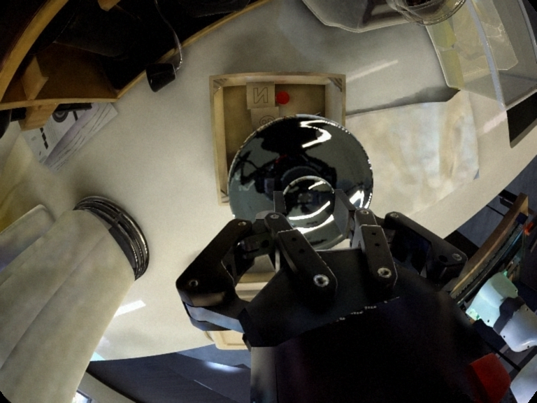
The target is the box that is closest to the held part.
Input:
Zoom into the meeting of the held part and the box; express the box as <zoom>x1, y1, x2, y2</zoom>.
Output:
<zoom>100, 0, 430, 330</zoom>
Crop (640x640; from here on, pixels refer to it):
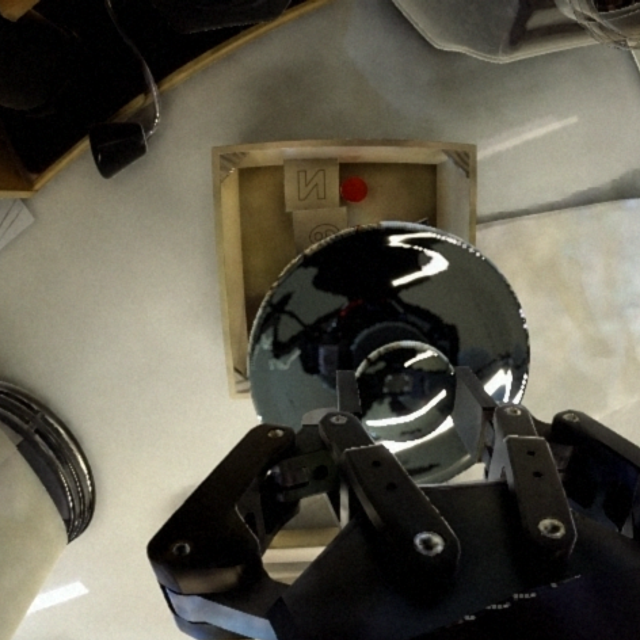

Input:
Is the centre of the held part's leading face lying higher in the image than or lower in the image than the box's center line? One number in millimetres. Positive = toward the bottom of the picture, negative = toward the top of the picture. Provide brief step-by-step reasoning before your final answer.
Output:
Leading end at (390, 363), box at (350, 270)
Gap along the axis ≈ 25.2 mm
Pushed straight on, it lands at (381, 347)
Its miss has a component of 77.3 px toward the bottom of the picture
Scale that way ≈ 1.95 px/mm
Offset = 77.3 / 1.95 = 39.6 mm
Final answer: +39.6

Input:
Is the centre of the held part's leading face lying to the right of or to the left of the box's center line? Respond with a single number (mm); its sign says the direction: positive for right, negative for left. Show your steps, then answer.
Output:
Leading end at (390, 363), box at (350, 270)
Gap along the axis ≈ 25.2 mm
Pushed straight on, it lands at (381, 347)
Its miss has a component of 32.6 px right
Scale that way ≈ 1.98 px/mm
Offset = 32.6 / 1.98 = 16.5 mm
Final answer: +16.5
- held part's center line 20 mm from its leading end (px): (397, 377)
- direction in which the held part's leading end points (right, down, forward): [-0.01, -0.36, 0.93]
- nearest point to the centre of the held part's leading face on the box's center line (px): (356, 277)
